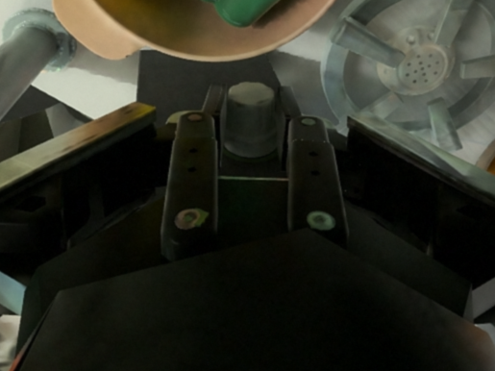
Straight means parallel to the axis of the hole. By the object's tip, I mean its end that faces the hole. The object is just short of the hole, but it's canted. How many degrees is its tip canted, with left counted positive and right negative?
-3°
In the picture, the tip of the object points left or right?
right
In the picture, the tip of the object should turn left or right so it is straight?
left
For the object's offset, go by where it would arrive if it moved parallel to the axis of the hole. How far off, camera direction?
4.6 mm too close to the camera.
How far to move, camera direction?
4.6 mm away from the camera.
